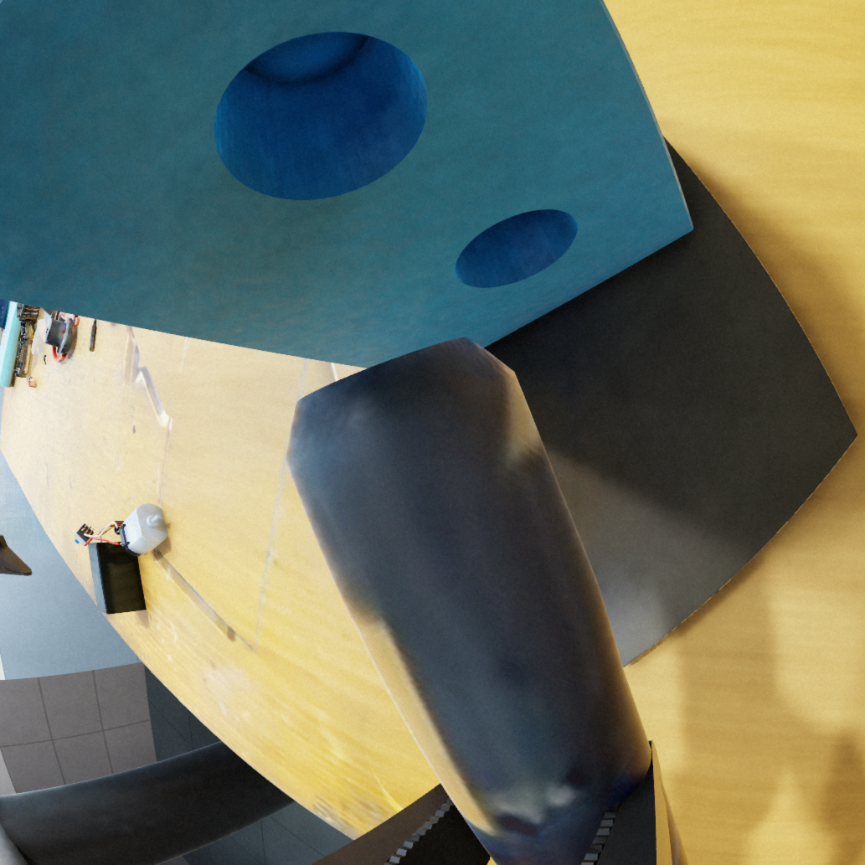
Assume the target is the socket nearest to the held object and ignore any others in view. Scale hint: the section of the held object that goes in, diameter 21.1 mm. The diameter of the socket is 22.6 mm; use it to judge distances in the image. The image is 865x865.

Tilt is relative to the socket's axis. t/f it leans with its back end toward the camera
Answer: false

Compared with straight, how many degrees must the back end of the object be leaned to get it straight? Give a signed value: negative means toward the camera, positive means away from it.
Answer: -14.5°

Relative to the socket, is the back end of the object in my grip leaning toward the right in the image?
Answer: Yes

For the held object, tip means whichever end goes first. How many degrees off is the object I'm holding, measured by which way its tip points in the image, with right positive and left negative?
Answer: -4.9°

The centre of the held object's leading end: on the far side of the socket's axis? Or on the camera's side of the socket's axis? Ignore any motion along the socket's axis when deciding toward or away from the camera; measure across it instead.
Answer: Far side
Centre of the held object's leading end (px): (383, 372)
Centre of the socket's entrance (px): (323, 126)
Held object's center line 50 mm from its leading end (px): (562, 792)
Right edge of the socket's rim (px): (429, 103)
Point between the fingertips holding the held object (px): (577, 750)
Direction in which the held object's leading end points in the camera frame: [-0.36, -0.92, 0.14]
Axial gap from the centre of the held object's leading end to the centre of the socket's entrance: 25.1 mm
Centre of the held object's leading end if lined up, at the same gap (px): (379, 346)
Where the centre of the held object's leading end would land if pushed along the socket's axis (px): (330, 164)
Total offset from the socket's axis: 5.7 mm
